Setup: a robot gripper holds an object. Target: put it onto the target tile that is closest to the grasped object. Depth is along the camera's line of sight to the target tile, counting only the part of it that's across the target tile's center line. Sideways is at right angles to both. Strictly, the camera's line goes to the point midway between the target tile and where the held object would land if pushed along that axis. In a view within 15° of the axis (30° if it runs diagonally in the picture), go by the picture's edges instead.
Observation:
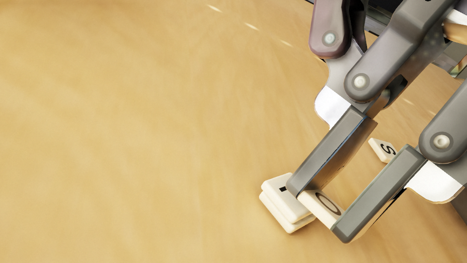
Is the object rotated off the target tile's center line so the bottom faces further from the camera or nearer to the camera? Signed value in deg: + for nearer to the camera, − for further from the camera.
17.1
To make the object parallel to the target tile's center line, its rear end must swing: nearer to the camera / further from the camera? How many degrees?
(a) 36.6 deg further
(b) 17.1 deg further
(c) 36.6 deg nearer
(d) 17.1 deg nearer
d
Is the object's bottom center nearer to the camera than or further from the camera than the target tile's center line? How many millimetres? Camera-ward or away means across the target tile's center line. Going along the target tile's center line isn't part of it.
Nearer, 3.0 mm
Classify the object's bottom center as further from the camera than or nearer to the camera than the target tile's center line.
Nearer
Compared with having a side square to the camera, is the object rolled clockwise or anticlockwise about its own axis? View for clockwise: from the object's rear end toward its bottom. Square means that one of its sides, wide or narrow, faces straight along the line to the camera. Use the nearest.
Clockwise
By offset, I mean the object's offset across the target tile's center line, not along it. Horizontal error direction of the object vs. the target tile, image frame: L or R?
R
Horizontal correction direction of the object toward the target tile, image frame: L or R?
L
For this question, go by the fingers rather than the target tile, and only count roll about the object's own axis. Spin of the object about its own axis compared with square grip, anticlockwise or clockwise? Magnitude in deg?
Anticlockwise, 7.6 deg
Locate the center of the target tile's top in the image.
(293, 192)
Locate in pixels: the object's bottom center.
(321, 212)
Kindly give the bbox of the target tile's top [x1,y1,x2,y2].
[263, 170, 323, 219]
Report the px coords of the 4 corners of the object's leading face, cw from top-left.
(294, 197), (308, 191), (346, 225), (336, 236)
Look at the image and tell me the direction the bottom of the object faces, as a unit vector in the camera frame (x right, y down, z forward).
[-0.57, 0.78, 0.27]
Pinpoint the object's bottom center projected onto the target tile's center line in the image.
(299, 186)
